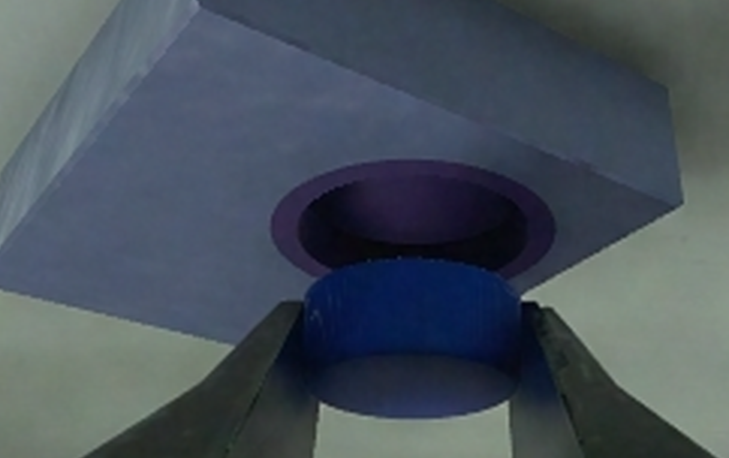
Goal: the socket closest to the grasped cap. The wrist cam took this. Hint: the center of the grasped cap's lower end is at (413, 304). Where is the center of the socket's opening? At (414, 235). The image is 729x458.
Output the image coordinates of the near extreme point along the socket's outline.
(414, 174)
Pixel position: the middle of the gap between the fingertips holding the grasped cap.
(412, 300)
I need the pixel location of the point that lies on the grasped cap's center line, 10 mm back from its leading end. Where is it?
(412, 372)
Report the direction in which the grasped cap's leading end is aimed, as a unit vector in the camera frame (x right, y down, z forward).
[-0.01, -0.87, 0.49]
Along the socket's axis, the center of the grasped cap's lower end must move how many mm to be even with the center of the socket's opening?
10 mm
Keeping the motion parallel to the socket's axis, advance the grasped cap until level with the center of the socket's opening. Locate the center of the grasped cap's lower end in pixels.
(414, 243)
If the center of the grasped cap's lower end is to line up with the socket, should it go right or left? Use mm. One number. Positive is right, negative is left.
0
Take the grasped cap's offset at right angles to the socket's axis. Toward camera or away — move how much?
2 mm toward the camera.
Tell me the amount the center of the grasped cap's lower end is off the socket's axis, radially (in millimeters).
2 mm
